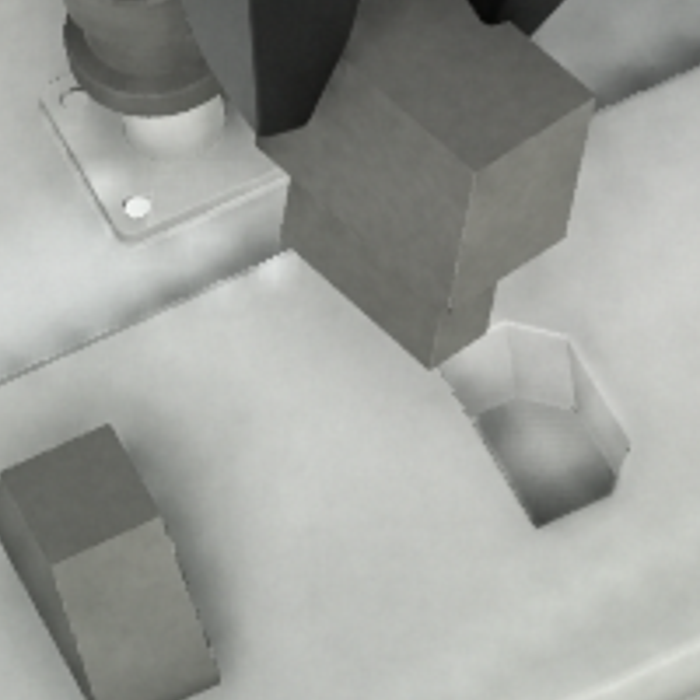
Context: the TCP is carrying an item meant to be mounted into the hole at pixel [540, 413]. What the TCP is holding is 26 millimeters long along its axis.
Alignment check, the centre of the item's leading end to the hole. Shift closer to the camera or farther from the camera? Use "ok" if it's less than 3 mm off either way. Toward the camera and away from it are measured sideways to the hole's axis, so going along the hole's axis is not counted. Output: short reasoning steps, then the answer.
Bottom at (392, 279), hole at (540, 413)
Gap along the axis ≈ 27.8 mm
Pushed straight in, it lands at (426, 481)
Its miss has a component of 49.5 px closer to the camera
Scale that way ≈ 10.62 px/mm
Offset = 49.5 / 10.62 = 4.7 mm
So: farther

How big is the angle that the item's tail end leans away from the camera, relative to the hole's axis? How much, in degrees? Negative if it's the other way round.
4

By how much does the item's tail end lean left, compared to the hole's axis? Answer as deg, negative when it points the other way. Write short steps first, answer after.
Bottom at (392, 279)
20 mm back along its center line: (426, 101)
If it were straight, that would be at (366, 123)
The difference has a component of 62.7 px right
At about 13.69 px/mm, that's 62.7 / 13.69 = 4.6 mm
Its tail end leans asin(4.6 / 20) = 13° that way, so its bottom points left
So: -13

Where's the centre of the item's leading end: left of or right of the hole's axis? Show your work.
Bottom at (392, 279), hole at (540, 413)
Gap along the axis ≈ 27.8 mm
Pushed straight in, it lands at (426, 481)
Its miss has a component of 123.2 px left
Scale that way ≈ 12.77 px/mm
Offset = 123.2 / 12.77 = 9.6 mm
So: left

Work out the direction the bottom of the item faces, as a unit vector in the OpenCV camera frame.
[-0.13, 0.66, 0.74]

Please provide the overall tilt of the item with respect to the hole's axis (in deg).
14
